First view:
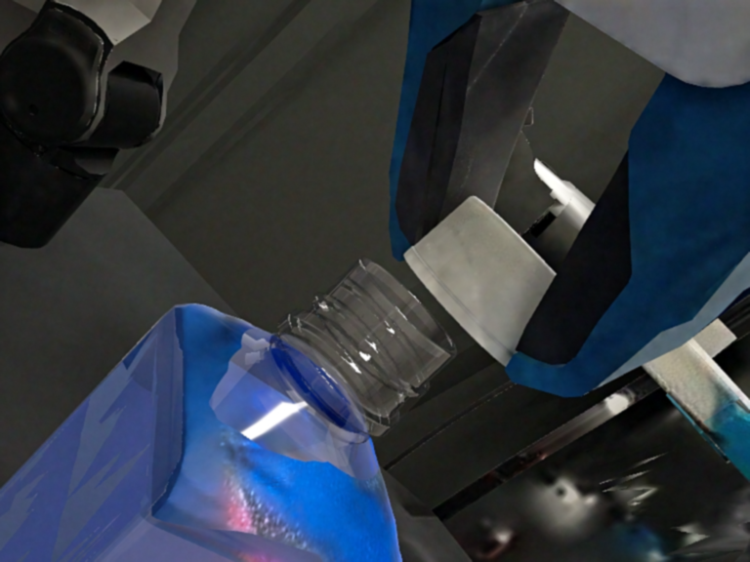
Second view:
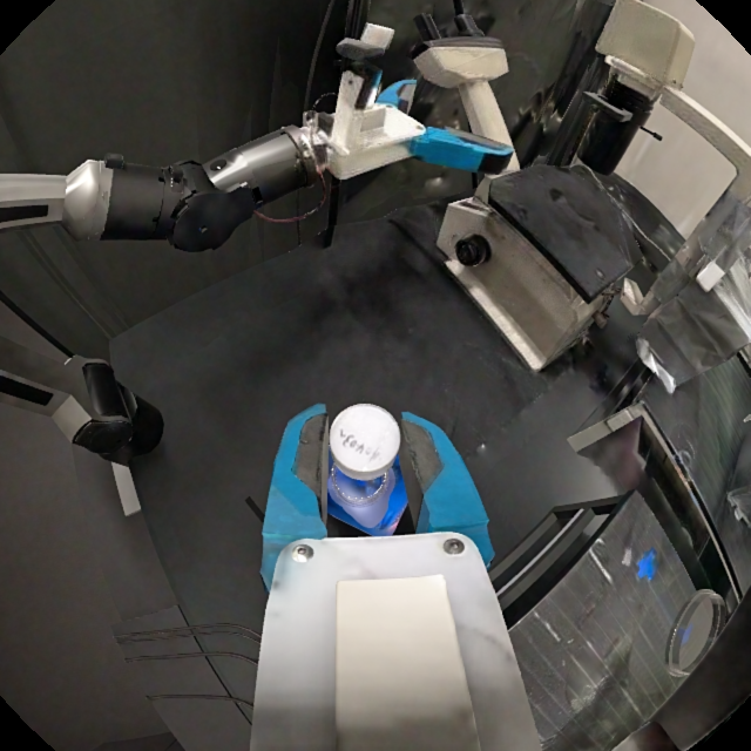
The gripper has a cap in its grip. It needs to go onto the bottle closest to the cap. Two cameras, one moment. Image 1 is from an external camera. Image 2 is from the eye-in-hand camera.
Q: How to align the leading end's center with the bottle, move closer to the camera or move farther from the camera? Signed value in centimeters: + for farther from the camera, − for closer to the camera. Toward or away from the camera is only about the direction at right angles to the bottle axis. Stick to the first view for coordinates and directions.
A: -1.22
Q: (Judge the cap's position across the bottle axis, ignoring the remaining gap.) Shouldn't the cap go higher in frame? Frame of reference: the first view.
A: Yes
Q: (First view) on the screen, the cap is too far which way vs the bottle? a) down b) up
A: a
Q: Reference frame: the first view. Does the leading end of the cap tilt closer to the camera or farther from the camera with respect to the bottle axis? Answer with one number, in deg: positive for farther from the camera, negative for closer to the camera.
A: -1
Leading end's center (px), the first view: (457, 310)
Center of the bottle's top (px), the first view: (409, 302)
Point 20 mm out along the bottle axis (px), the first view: (469, 245)
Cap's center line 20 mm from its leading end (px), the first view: (514, 257)
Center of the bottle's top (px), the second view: (359, 473)
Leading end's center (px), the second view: (364, 446)
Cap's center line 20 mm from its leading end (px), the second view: (364, 438)
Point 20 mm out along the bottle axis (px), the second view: (358, 468)
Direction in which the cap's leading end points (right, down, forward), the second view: [-0.04, 0.42, 0.90]
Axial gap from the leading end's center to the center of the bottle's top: 0.58 cm
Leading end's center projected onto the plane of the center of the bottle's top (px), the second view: (364, 448)
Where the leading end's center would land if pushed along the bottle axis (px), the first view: (441, 325)
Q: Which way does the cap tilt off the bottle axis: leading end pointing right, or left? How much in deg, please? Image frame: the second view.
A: 0°
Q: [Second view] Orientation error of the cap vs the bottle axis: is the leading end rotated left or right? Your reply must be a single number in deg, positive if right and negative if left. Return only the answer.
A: 0
